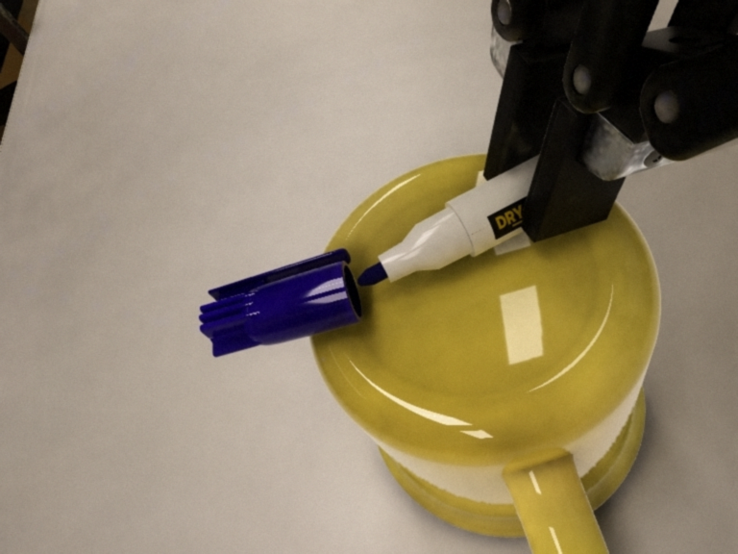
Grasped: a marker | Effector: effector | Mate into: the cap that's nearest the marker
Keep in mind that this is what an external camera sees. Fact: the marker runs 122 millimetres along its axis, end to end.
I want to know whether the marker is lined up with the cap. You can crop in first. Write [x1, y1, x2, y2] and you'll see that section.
[290, 210, 430, 350]
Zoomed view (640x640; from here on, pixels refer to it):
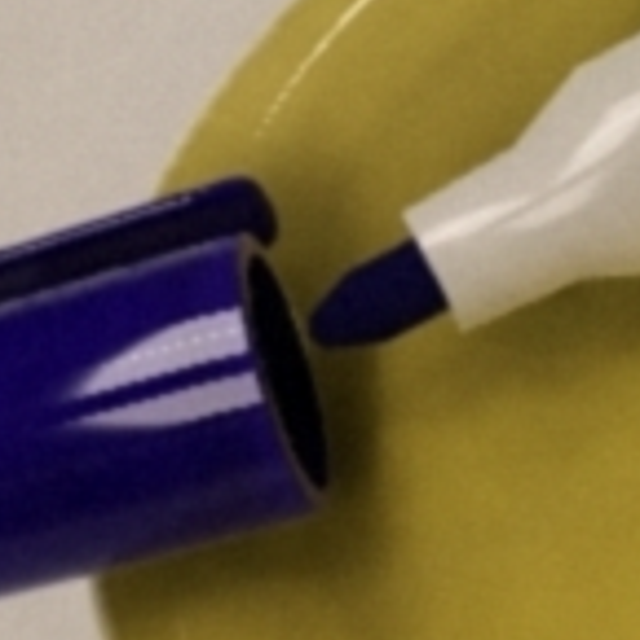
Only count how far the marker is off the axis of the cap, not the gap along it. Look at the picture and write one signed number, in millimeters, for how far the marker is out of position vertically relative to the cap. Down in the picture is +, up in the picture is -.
-1.5 mm
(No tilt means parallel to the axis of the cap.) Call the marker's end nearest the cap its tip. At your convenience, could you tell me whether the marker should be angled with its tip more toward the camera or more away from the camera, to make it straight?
Away
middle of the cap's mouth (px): (288, 371)
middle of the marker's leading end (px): (307, 337)
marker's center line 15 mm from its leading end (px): (555, 208)
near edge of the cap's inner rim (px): (266, 378)
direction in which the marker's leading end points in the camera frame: [-0.89, 0.46, -0.01]
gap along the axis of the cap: 1.4 mm
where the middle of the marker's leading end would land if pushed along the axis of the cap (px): (282, 344)
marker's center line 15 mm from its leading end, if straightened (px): (577, 261)
